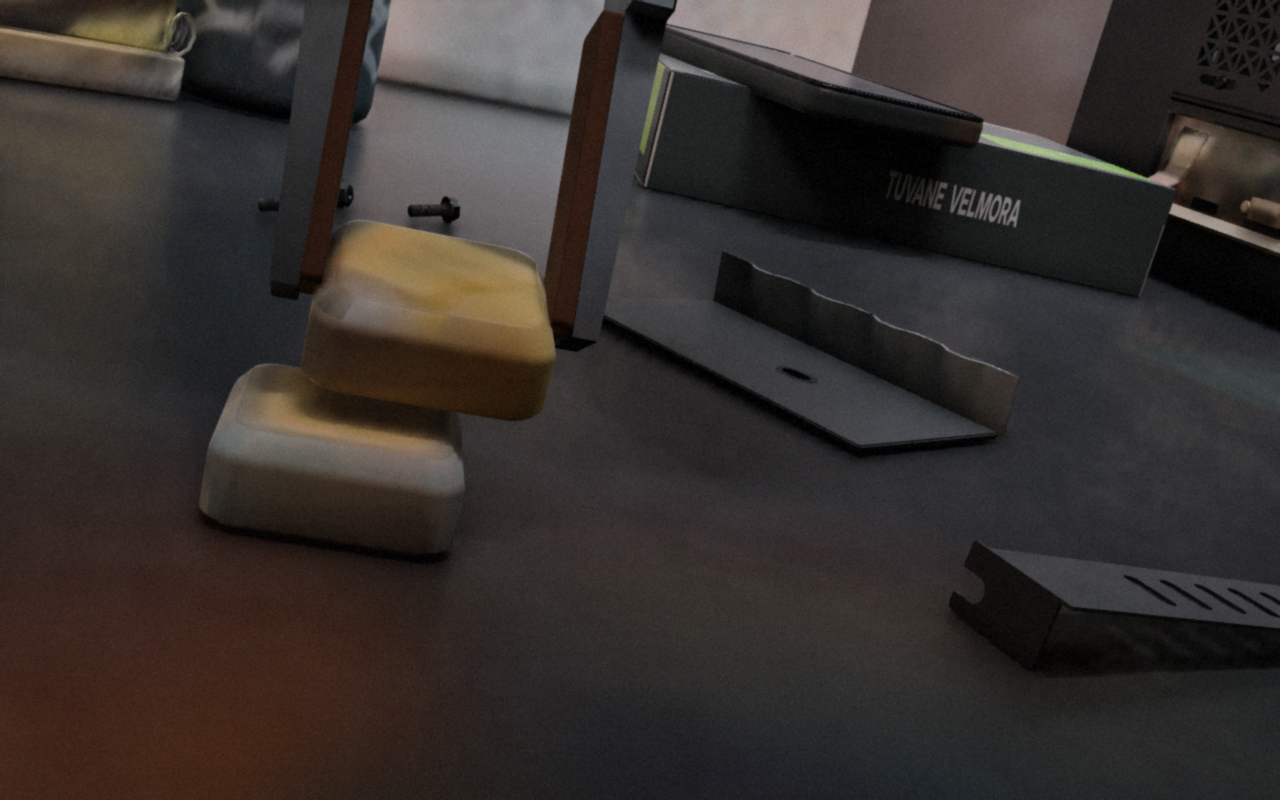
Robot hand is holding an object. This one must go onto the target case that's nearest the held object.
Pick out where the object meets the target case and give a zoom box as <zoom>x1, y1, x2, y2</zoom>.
<zoom>30, 40, 640, 650</zoom>
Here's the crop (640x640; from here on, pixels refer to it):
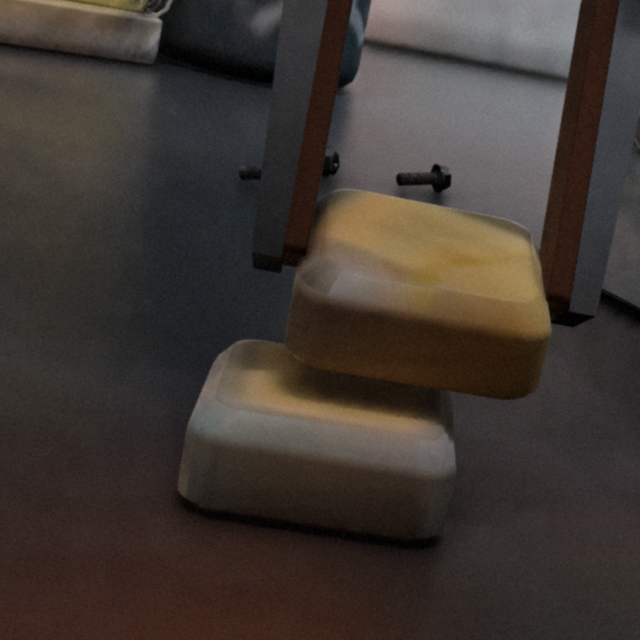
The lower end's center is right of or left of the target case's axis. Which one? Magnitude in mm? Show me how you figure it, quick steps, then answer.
Lower end at (413, 329), target case at (335, 385)
Gap along the axis ≈ 6.8 mm
Pushed straight on, it lands at (403, 375)
Its miss has a component of 65.4 px right
Scale that way ≈ 7.47 px/mm
Offset = 65.4 / 7.47 = 8.8 mm
=> Right, 8.8 mm
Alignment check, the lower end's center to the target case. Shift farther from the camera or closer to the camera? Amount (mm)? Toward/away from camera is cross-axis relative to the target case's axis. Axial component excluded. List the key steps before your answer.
Lower end at (413, 329), target case at (335, 385)
Gap along the axis ≈ 6.8 mm
Pushed straight on, it lands at (403, 375)
Its miss has a component of 22.7 px farther from the camera
Scale that way ≈ 2.38 px/mm
Offset = 22.7 / 2.38 = 9.5 mm
=> Closer, 9.5 mm
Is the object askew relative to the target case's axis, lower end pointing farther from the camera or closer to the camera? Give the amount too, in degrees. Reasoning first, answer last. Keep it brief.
If it were straight, the object would be seen about 73° from end-on
It's seen about 64° from end-on
Its back end leans 73 - 64 = 9° closer to the camera, so its lower end points farther from the camera
=> Farther, 9 degrees
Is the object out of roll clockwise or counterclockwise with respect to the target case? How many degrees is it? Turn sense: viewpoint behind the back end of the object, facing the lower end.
Counterclockwise, 1 degree
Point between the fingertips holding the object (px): (423, 284)
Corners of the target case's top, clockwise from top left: (233, 330), (444, 369), (448, 446), (204, 403)
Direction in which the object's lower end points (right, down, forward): [-0.25, 0.87, 0.43]
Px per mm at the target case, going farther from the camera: 2.5
